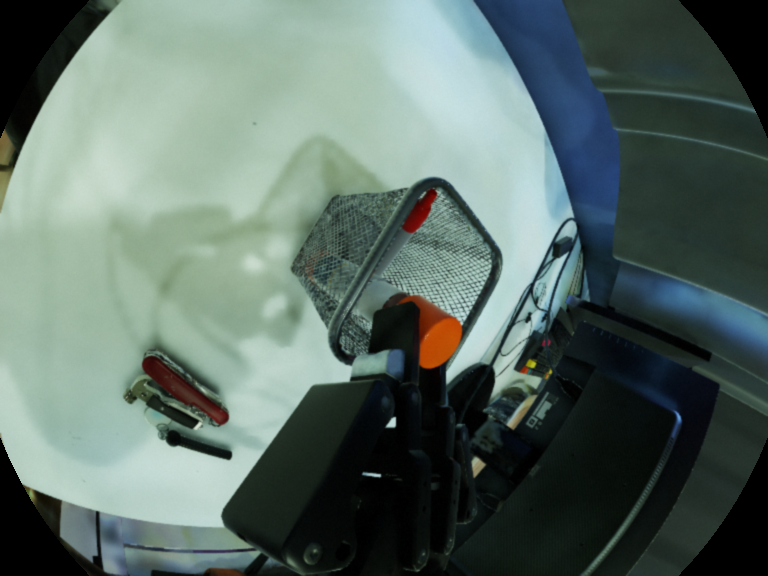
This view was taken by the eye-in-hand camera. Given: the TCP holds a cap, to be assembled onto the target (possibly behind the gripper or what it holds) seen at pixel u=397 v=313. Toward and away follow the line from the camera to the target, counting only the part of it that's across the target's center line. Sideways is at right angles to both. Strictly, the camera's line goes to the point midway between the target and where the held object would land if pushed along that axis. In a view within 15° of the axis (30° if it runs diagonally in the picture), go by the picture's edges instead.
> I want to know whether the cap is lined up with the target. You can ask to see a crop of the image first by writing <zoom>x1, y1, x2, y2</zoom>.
<zoom>360, 260, 480, 380</zoom>
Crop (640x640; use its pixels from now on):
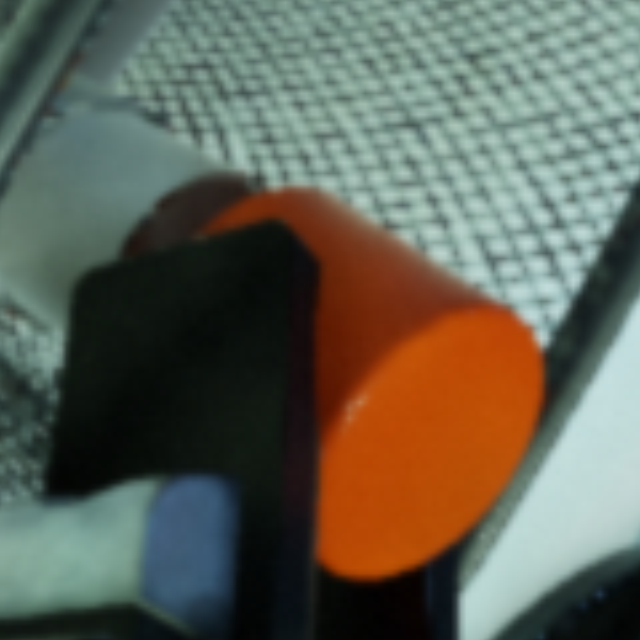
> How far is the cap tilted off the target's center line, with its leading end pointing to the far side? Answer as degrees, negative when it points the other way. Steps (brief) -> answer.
Leading end at (259, 316)
20 mm back along its center line: (396, 420)
If it were straight, that would be at (408, 407)
The difference has a component of 2.7 px to the near side
At about 6.59 px/mm, that's 2.7 / 6.59 = 0.4 mm
Its tail end leans asin(0.4 / 20) = 1° that way, so its leading end points to the far side
So: 1
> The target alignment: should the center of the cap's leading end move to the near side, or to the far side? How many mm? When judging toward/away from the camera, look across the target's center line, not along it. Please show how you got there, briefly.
Leading end at (259, 316), target at (201, 286)
Gap along the axis ≈ 7.0 mm
Pushed straight on, it lands at (213, 288)
Its miss has a component of 11.0 px to the far side
Scale that way ≈ 7.07 px/mm
Offset = 11.0 / 7.07 = 1.6 mm
So: Near side, 1.6 mm
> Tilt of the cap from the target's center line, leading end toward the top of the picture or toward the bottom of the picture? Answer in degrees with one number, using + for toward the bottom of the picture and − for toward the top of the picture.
-4
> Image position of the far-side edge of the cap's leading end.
(336, 364)
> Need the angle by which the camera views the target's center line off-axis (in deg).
46 deg
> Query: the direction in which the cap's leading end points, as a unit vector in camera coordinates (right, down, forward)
[-0.53, -0.37, 0.77]
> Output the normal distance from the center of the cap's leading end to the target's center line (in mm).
1.6 mm
